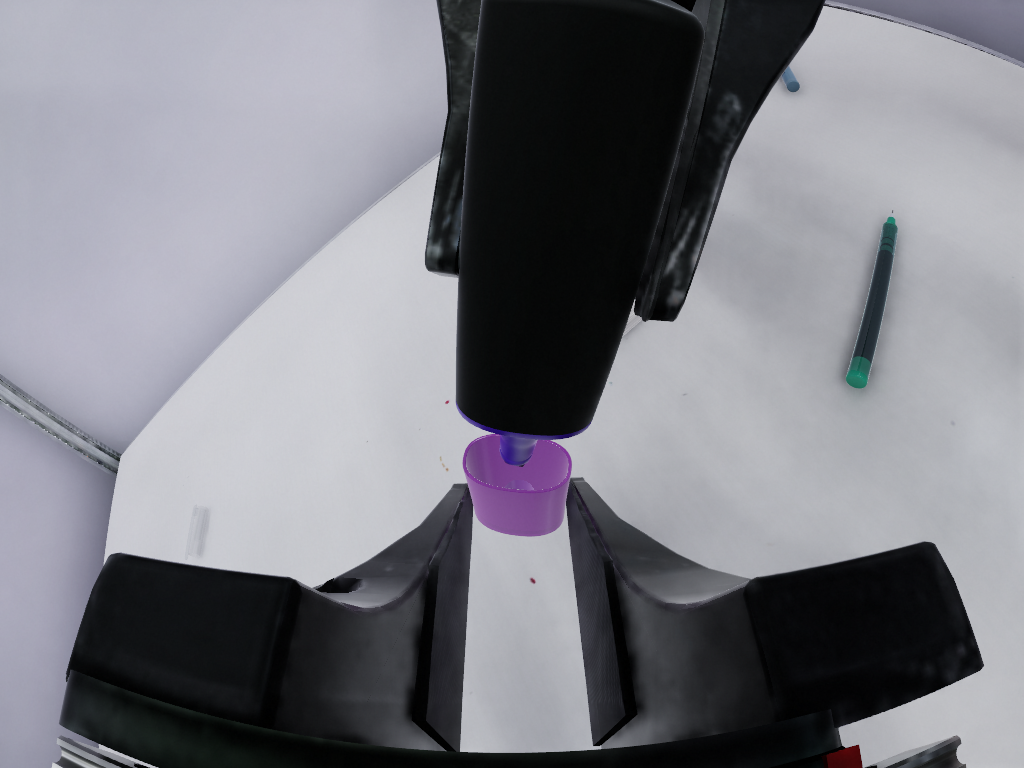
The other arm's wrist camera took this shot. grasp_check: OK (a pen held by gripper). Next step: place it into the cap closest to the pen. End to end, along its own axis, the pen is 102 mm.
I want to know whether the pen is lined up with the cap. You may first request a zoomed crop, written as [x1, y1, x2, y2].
[430, 320, 650, 540]
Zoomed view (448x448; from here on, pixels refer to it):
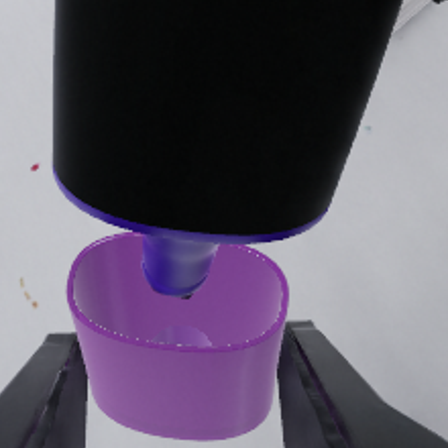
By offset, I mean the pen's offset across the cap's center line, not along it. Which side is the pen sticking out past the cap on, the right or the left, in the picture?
left
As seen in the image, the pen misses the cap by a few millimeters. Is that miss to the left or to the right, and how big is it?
To the left, 1 mm
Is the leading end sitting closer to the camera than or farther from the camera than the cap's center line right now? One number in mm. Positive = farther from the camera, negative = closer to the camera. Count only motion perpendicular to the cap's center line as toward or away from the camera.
-2
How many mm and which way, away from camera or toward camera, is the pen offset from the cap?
2 mm toward the camera.
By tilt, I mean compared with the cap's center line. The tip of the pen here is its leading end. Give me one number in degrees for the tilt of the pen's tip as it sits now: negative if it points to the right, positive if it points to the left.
+7°
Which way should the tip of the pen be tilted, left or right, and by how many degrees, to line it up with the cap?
Right, 7 degrees
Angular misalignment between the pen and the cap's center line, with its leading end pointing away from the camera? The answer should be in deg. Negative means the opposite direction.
1
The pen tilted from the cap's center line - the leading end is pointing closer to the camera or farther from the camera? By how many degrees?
1 degree farther
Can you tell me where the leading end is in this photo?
(171, 293)
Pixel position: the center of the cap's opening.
(177, 289)
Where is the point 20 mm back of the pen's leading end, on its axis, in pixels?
(188, 201)
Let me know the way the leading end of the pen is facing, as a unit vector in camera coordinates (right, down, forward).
[-0.09, 0.60, 0.79]
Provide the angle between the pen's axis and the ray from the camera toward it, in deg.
29
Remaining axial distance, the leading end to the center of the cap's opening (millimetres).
2 mm
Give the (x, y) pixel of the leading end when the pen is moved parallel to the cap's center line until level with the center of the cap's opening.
(171, 302)
